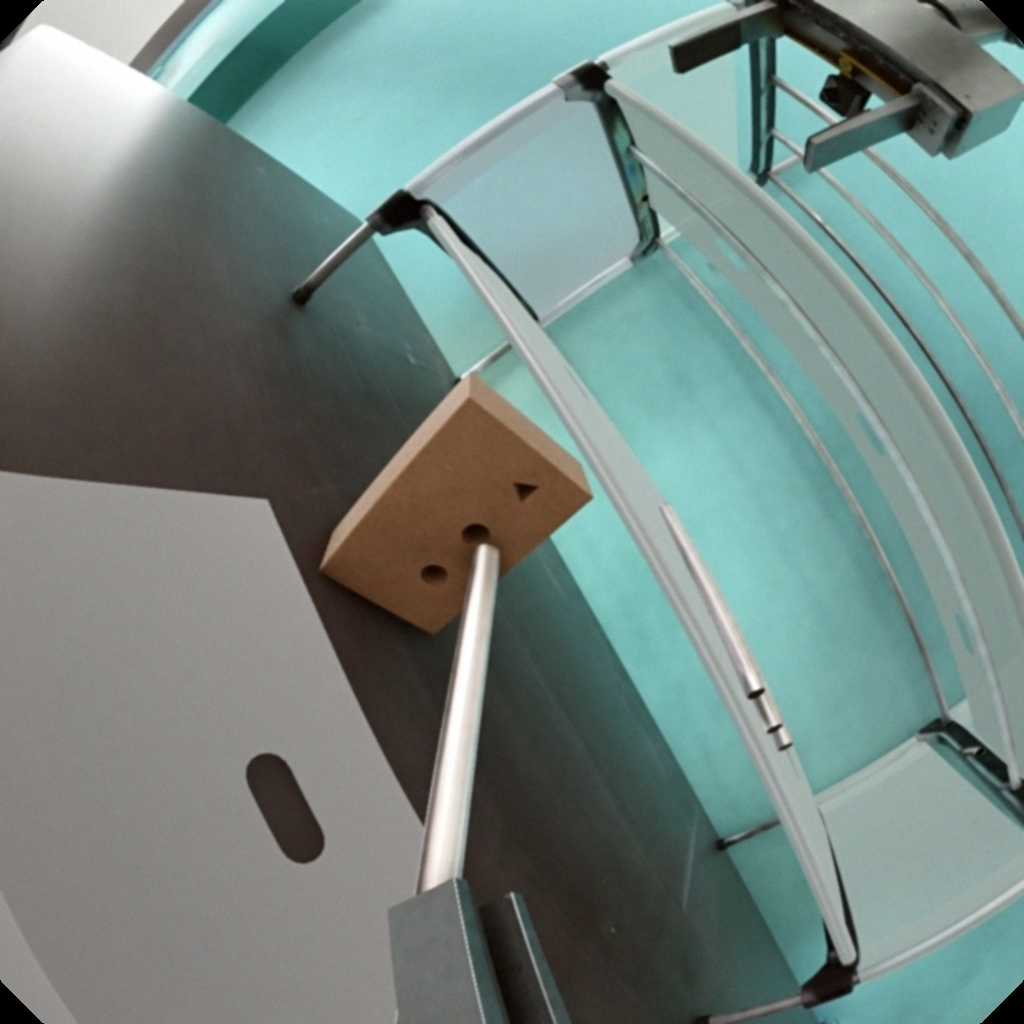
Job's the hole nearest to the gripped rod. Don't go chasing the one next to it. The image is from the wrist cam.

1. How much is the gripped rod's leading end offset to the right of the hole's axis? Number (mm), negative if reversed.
+4.5

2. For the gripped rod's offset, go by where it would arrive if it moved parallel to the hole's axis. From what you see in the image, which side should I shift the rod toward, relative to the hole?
The left

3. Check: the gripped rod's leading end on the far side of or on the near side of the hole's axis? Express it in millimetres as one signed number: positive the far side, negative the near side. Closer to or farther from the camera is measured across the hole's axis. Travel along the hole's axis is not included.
+7.7

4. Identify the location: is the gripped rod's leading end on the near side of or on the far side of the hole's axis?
far side

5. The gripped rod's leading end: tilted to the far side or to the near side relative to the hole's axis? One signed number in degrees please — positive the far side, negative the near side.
0

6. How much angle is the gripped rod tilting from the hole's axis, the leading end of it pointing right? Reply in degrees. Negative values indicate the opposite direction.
+7

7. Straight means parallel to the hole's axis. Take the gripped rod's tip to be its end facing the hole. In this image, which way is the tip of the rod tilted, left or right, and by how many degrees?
Right, 7 degrees

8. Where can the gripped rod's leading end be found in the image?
[487, 554]

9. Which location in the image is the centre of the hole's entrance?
[476, 535]

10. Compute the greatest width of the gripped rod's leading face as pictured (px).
26 px

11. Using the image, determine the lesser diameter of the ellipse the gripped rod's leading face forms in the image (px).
20 px

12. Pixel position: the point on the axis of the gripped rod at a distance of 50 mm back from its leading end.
[472, 645]

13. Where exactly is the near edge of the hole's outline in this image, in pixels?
[475, 523]

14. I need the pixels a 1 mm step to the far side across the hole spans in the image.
1.9

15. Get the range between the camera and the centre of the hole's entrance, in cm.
20.4 cm

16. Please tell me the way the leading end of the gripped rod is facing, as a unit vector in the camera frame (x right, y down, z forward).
[0.06, -0.58, 0.81]

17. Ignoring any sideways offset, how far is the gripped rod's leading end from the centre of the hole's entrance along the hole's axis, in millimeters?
3.5 mm

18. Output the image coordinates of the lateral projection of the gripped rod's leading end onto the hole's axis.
[476, 540]

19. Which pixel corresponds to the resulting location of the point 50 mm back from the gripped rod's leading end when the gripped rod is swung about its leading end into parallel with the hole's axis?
[490, 645]

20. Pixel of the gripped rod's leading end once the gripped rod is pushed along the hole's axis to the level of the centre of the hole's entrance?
[486, 549]
